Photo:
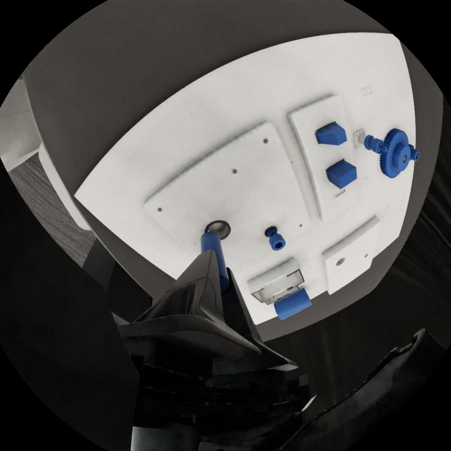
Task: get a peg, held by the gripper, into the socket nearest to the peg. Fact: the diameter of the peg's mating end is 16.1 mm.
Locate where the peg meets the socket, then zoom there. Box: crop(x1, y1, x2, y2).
crop(170, 180, 270, 280)
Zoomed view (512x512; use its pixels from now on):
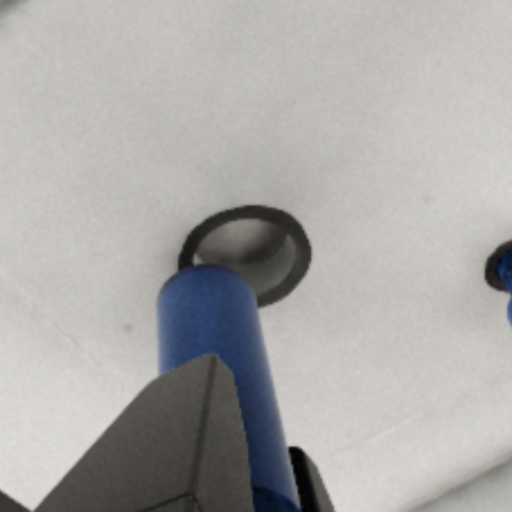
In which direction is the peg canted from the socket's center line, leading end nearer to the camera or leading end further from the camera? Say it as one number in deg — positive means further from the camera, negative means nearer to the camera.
+9
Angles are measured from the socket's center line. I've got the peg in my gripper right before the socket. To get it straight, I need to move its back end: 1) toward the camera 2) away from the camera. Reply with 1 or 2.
2
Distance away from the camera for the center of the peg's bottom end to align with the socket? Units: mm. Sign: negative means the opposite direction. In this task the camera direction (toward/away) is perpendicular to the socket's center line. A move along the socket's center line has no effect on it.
-2.5
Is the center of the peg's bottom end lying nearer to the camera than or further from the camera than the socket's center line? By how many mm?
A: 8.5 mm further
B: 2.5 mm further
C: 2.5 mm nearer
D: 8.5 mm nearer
B
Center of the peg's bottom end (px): (205, 305)
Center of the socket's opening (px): (245, 261)
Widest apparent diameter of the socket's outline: 105 px
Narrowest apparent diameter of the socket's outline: 81 px
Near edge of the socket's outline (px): (238, 219)
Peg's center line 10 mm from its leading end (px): (210, 341)
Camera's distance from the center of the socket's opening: 14.6 cm
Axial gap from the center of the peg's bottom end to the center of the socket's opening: 6.1 mm
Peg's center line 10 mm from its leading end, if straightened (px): (212, 349)
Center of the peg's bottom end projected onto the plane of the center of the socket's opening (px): (202, 281)
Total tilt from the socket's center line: 9°
